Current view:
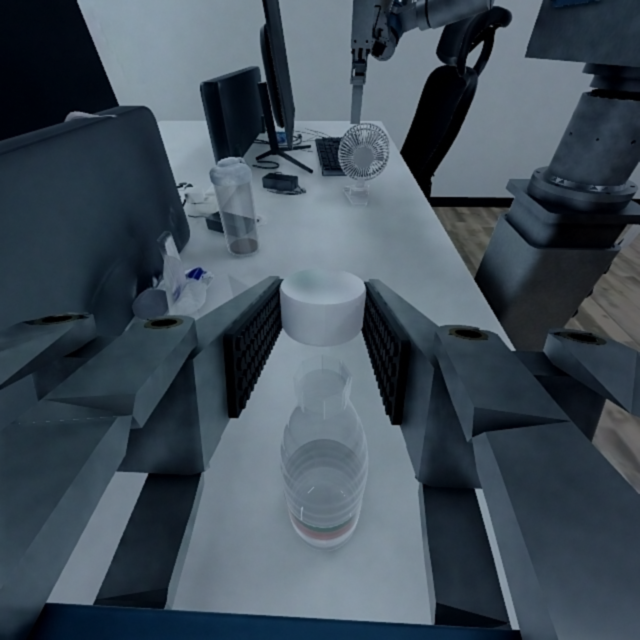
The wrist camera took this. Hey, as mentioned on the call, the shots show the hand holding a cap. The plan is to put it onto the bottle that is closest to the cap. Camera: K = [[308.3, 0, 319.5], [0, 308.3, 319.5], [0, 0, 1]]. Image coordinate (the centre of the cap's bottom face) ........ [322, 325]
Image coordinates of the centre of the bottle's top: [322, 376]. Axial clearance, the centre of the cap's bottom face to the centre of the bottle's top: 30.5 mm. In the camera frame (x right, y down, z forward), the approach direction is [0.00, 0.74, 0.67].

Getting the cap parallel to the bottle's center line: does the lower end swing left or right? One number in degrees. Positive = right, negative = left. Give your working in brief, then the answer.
Lower end at [322, 325]
10 mm back along its center line: [322, 303]
If it were straight, that would be at [322, 306]
The difference has a component of 0.5 px right
At about 2.53 px/mm, that's 0.5 / 2.53 = 0.2 mm
Its top leans asin(0.2 / 10) = 1° that way, so its lower end points left
Answer: 1
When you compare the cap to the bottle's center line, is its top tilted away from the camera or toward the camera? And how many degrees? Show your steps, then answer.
Lower end at [322, 325]
10 mm back along its center line: [322, 303]
If it were straight, that would be at [322, 306]
The difference has a component of 3.1 px away from the camera
At about 1.61 px/mm, that's 3.1 / 1.61 = 1.9 mm
Its top leans asin(1.9 / 10) = 11° that way, so its lower end points toward the camera
Answer: Away, 11 degrees
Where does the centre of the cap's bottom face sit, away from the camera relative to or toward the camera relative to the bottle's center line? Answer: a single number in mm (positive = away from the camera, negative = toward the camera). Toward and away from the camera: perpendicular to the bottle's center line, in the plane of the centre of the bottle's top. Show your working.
Lower end at [322, 325], bottle at [322, 376]
Gap along the axis ≈ 30.5 mm
Pushed straight on, it lands at [322, 371]
Its miss has a component of 5.0 px away from the camera
Scale that way ≈ 1.68 px/mm
Offset = 5.0 / 1.68 = 3.0 mm
Answer: 3.0
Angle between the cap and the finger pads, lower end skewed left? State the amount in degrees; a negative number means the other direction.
0
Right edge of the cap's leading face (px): [361, 325]
